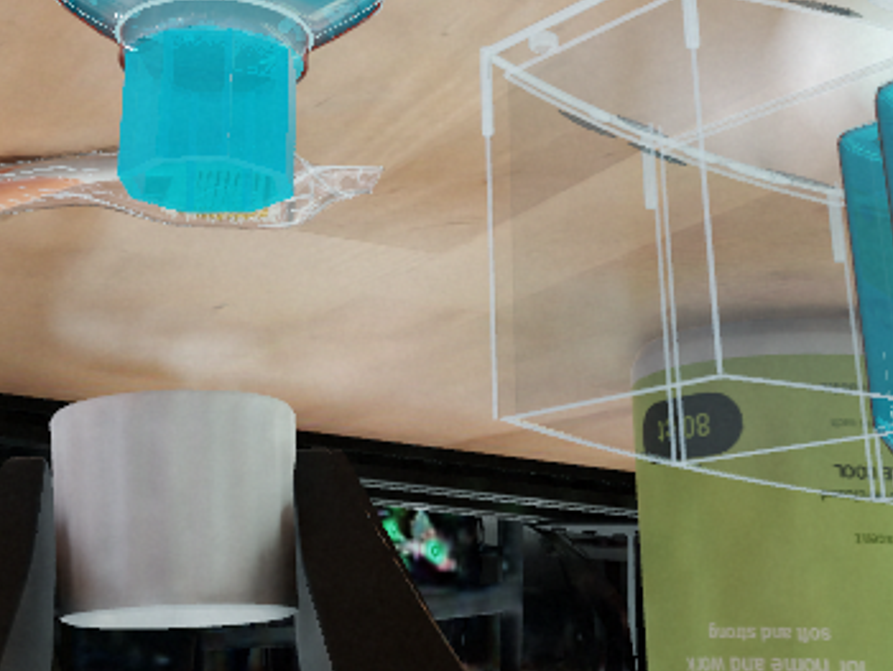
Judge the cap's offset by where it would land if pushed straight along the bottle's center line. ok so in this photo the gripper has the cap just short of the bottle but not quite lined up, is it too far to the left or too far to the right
too far to the left
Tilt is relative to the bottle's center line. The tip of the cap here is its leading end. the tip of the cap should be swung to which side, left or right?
right
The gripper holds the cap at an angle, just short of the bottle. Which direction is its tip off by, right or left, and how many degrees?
Left, 5 degrees
